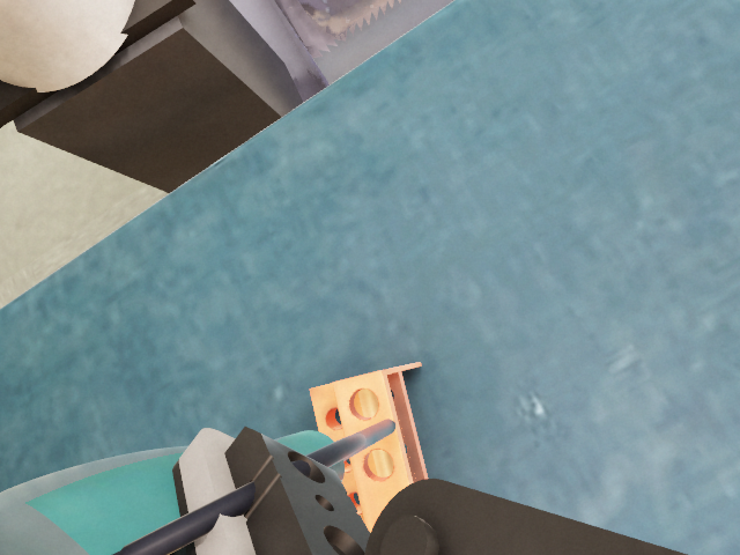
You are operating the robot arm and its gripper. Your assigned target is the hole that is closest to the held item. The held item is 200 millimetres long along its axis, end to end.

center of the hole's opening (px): (363, 404)
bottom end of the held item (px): (393, 423)
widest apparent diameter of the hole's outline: 31 px
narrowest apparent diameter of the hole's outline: 29 px
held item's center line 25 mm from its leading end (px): (377, 432)
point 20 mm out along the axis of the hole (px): (350, 409)
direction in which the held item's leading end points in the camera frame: [0.26, 0.11, 0.96]
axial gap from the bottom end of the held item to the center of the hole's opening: 8.9 mm
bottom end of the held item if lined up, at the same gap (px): (358, 406)
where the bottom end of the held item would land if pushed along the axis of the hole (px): (397, 421)
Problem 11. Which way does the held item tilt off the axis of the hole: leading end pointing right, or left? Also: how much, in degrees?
1° right
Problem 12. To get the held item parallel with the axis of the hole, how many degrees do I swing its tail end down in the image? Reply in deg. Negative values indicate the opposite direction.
1
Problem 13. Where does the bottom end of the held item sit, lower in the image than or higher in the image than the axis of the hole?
lower
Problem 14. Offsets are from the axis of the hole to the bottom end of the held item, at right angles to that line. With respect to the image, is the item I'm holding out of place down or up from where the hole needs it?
down
